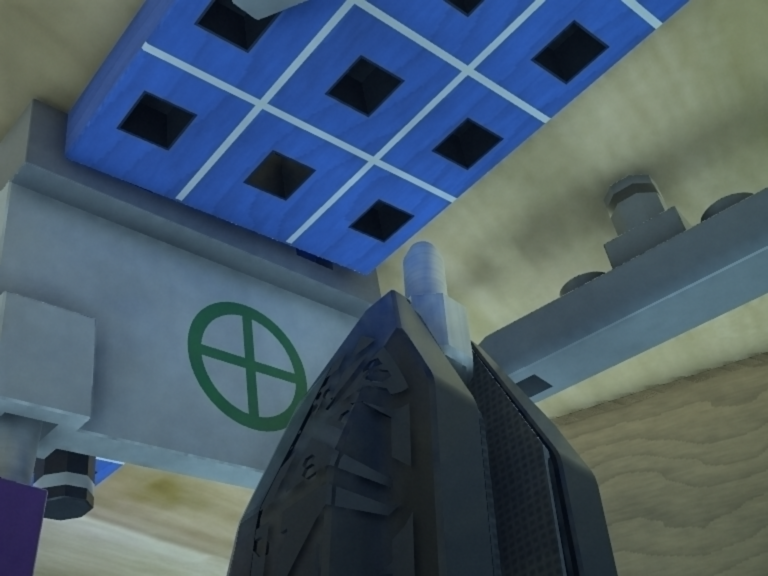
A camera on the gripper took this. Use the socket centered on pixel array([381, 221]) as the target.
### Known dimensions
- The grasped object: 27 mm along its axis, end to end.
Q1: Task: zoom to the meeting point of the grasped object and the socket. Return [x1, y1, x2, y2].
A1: [300, 80, 640, 420]
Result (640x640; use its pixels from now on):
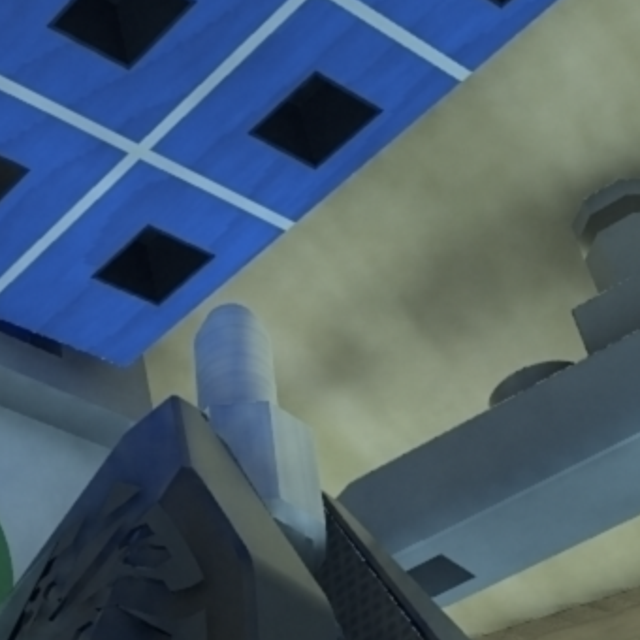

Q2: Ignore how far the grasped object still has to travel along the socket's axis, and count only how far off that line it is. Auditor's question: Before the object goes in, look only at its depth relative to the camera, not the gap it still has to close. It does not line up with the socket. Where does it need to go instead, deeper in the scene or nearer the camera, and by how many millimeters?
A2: Deeper in the scene, 8.3 mm

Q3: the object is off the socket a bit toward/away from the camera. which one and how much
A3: toward, 8.3 mm

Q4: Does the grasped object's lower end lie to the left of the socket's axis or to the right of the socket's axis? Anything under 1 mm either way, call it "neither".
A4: right

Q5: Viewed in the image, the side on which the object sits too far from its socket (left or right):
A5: Right

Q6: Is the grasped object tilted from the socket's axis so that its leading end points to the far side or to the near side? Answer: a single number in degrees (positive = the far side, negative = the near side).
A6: 11.9

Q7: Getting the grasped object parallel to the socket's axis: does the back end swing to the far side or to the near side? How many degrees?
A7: far side, 11.9°

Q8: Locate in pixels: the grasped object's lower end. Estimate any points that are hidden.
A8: (229, 320)

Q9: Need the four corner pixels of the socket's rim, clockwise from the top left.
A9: (95, 276), (148, 227), (211, 256), (158, 303)

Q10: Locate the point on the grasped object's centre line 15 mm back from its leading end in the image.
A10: (241, 445)

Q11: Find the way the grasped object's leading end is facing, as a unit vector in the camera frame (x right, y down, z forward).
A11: [-0.03, -0.68, 0.73]

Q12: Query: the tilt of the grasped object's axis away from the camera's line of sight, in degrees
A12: 40.8°

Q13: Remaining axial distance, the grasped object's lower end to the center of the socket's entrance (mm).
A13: 14.6 mm

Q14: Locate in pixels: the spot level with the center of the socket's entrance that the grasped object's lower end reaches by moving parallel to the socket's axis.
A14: (201, 195)

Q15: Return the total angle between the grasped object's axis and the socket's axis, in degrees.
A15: 13.0°
